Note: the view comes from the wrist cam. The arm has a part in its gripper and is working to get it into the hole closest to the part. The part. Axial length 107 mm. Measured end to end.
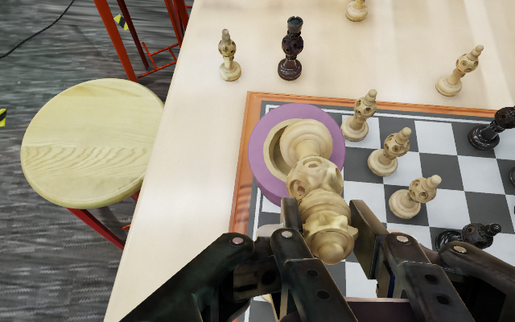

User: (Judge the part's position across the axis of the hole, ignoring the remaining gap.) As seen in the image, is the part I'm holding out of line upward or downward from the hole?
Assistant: upward
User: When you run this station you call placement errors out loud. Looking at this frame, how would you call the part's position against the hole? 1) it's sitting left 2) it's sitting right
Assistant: 2
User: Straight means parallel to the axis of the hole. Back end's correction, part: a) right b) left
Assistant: b
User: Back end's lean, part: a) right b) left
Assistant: a
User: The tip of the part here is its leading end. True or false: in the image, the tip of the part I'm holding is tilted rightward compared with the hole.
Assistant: False
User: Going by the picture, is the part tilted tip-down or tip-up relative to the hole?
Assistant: tip-up
